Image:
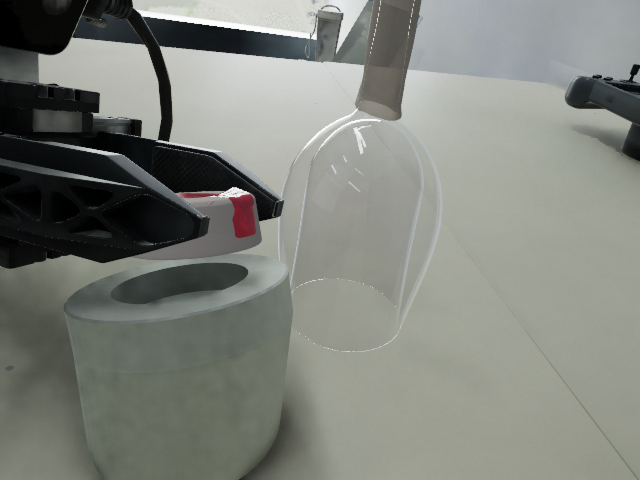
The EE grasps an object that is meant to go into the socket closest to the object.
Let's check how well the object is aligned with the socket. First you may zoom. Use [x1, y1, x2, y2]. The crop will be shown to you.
[80, 60, 410, 390]
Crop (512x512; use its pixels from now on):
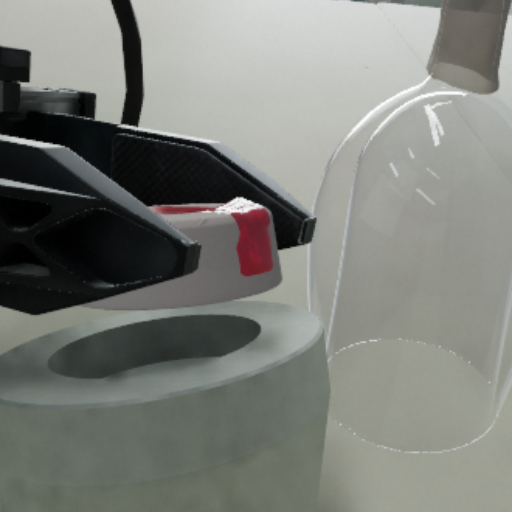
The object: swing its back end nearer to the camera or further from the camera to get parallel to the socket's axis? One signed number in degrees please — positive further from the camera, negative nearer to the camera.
-1
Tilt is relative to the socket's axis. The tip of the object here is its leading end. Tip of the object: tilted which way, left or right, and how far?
3° to the left
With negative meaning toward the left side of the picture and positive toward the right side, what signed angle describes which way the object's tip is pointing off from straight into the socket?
-3°
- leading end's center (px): [178, 287]
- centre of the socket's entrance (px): [157, 342]
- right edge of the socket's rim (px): [260, 325]
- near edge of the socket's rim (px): [159, 373]
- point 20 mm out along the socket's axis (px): [141, 243]
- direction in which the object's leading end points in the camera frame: [0.04, 0.98, 0.18]
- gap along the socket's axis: 10.8 mm
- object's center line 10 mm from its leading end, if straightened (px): [170, 237]
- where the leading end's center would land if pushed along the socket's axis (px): [186, 341]
